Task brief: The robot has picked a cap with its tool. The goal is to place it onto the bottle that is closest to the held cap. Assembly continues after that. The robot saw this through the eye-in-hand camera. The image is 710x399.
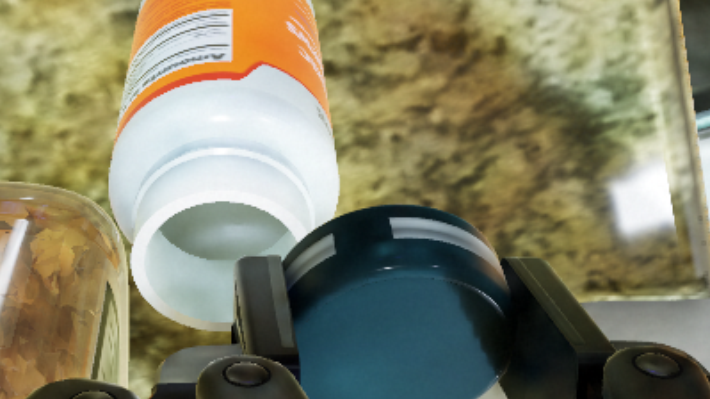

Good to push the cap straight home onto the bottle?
No. Swing the cap's rear end 3.7 deg nearer to the camera, pivoting on its leading end. Move the cap 29 mm to the left and 13 mm further from the camera. Then guide it straight on.
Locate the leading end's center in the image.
(386,289)
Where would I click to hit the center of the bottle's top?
(223,264)
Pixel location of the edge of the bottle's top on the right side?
(315,257)
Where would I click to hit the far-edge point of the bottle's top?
(231,332)
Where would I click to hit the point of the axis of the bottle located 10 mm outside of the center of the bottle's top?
(222,299)
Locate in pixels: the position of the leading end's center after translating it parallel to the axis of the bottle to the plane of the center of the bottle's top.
(369,198)
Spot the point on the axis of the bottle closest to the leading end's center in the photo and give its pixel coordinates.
(221,359)
